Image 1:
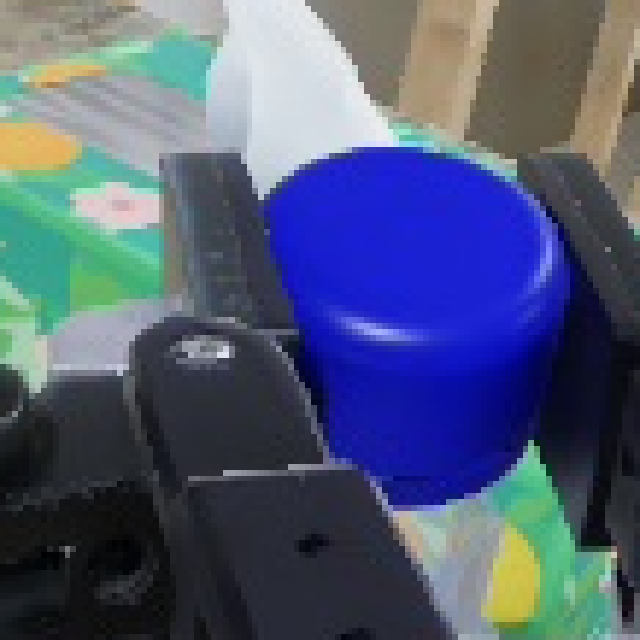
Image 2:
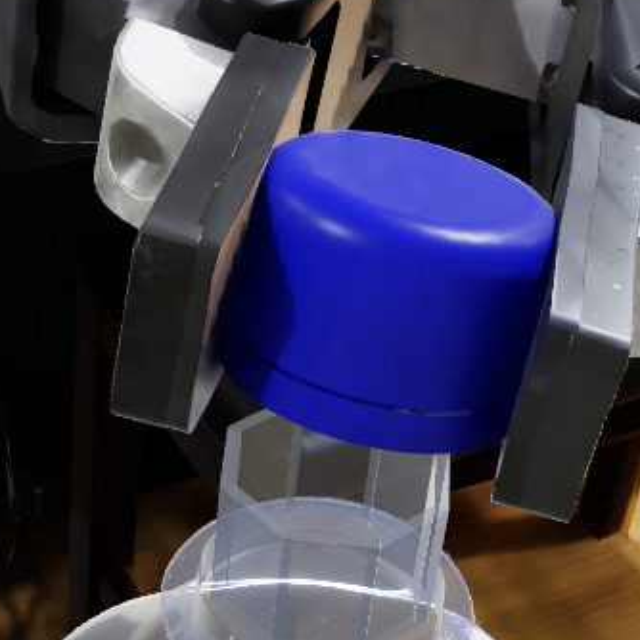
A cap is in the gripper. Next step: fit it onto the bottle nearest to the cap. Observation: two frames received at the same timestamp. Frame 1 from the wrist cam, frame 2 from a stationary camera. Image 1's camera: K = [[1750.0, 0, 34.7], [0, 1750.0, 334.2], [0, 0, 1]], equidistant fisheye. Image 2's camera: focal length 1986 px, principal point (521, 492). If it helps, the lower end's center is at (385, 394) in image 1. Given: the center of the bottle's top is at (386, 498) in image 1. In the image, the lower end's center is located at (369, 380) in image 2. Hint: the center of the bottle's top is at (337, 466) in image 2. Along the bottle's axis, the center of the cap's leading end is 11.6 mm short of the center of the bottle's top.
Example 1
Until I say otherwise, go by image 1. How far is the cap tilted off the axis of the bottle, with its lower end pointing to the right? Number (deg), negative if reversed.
0
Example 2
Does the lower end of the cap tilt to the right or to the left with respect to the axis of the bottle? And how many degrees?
0 degrees
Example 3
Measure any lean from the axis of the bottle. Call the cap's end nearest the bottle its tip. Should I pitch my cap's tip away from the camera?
No.
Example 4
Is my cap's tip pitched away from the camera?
Yes.
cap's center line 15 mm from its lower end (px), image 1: (404, 276)
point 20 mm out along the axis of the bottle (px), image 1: (419, 320)
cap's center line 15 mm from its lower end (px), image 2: (406, 235)
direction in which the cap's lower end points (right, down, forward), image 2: [-0.26, 0.86, 0.43]
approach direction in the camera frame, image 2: [-0.16, 0.75, 0.64]
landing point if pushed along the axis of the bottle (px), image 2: (355, 472)
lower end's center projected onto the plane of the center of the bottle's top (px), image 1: (367, 495)
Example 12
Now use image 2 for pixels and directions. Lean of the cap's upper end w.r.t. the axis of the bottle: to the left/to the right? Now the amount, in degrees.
5 degrees right
